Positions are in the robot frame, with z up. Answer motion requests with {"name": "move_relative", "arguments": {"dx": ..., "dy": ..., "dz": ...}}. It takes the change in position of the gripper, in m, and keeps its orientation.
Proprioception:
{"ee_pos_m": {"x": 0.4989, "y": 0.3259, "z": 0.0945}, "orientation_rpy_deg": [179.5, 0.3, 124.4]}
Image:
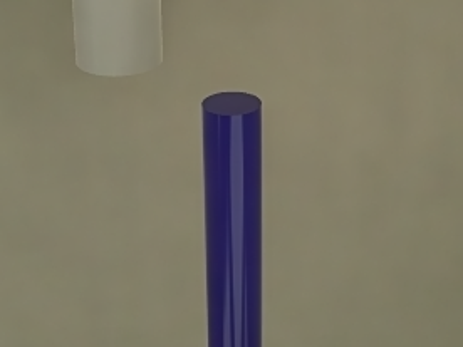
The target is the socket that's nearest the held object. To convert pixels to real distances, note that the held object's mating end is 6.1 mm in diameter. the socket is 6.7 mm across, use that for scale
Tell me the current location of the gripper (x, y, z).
{"x": 0.4989, "y": 0.3259, "z": 0.0945}
